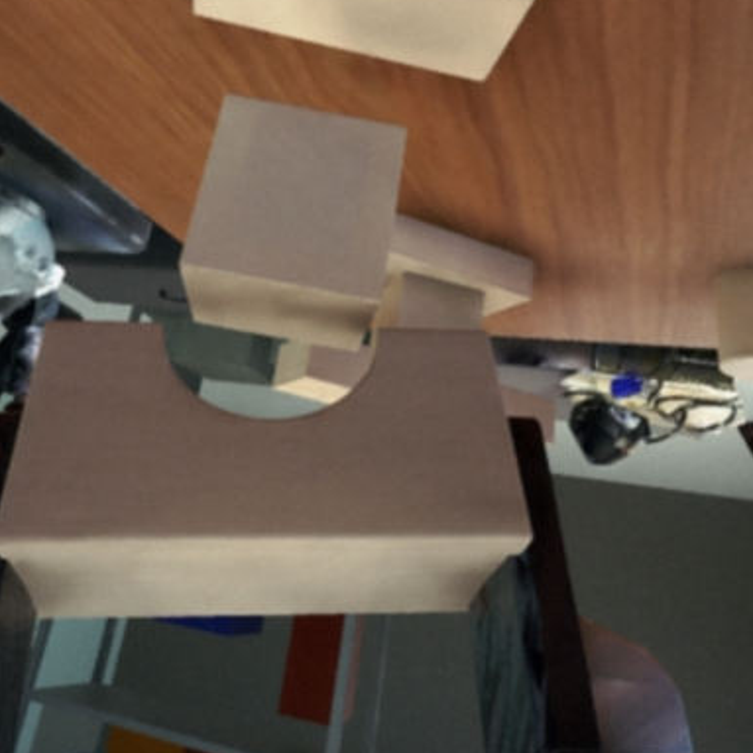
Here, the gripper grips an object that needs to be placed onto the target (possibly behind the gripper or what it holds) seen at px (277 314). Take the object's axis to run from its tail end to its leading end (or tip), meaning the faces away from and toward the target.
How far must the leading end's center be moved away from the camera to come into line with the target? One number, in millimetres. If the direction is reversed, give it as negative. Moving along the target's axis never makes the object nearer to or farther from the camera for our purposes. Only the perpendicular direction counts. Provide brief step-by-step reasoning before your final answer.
Leading end at (267, 376), target at (277, 314)
Gap along the axis ≈ 9.6 mm
Pushed straight on, it lands at (280, 315)
Its miss has a component of 0.3 px towards the camera
Scale that way ≈ 1.77 px/mm
Offset = 0.3 / 1.77 = 0.2 mm
Final answer: +0.2

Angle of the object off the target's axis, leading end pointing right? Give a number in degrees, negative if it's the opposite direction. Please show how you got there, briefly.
Leading end at (267, 376)
20 mm back along its center line: (266, 512)
If it were straight, that would be at (238, 519)
The difference has a component of 24.7 px right
At about 7.37 px/mm, that's 24.7 / 7.37 = 3.4 mm
Its tail end leans asin(3.4 / 20) = 10° that way, so its leading end points left
Final answer: -10

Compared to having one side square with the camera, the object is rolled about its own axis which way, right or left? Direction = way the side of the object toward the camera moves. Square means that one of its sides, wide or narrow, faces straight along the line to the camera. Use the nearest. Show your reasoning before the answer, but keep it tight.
Across its leading end, its midline runs from (58, 373) to (466, 379)
Square to the camera, that would run from (60, 377) to (467, 375)
So it's rolled about 2° right
Final answer: right

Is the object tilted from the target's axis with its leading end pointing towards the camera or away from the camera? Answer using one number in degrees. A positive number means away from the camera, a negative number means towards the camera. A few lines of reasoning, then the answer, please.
If it were straight, the object would be seen about 79° from end-on
It's seen about 61° from end-on
Its tail end leans 79 - 61 = 18° towards the camera, so its leading end points away from the camera
Final answer: +18
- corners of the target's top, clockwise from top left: (175, 264), (384, 304), (358, 355), (191, 322)
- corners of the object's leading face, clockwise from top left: (43, 317), (490, 327), (446, 423), (71, 419)
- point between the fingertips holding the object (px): (268, 401)
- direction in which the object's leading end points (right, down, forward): [-0.04, -0.72, 0.69]
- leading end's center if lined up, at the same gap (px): (264, 376)
